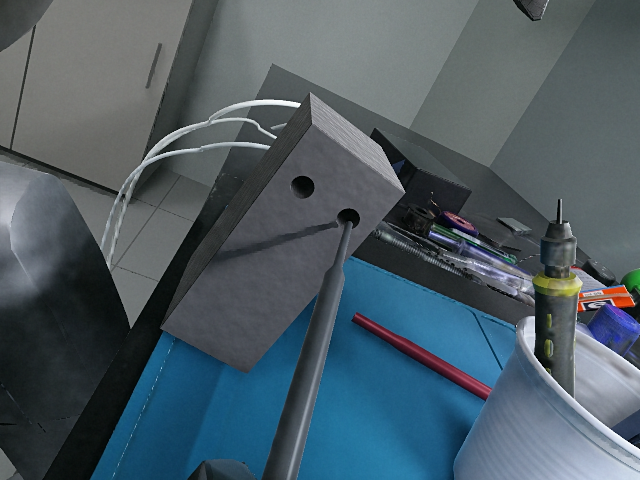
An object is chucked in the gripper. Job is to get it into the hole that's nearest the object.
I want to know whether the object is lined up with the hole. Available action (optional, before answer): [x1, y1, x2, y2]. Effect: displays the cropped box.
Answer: [320, 190, 420, 290]
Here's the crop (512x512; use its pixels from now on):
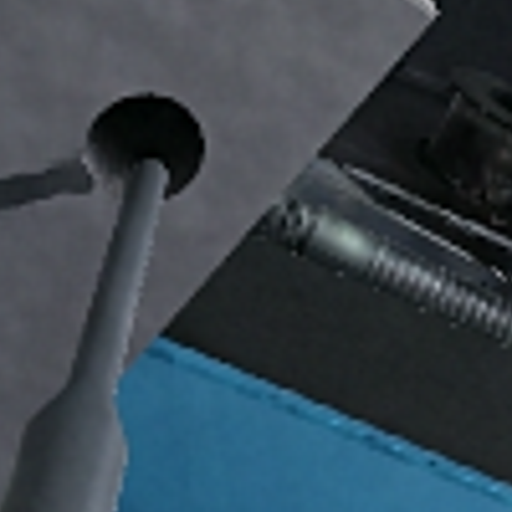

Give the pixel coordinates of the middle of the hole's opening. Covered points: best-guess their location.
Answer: (144, 149)

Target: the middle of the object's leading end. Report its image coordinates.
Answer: (149, 175)

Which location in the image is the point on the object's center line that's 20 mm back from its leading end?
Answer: (107, 328)

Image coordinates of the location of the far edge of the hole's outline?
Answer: (155, 203)

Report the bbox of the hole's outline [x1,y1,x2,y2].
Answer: [84, 94, 204, 204]

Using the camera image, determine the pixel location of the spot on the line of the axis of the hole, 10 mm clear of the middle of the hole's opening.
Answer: (157, 213)

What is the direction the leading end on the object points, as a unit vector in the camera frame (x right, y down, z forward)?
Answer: [0.17, -0.47, 0.86]

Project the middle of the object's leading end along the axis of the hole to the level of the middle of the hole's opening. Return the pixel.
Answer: (144, 150)

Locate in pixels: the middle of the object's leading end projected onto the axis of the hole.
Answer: (149, 174)

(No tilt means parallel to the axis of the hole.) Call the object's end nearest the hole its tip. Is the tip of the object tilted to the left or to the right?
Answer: The tip is tilted to the right.

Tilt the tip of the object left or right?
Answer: Left

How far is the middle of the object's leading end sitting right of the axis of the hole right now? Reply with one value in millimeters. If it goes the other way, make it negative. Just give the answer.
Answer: 0.0

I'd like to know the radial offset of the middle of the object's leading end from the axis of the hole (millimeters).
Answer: 0.1
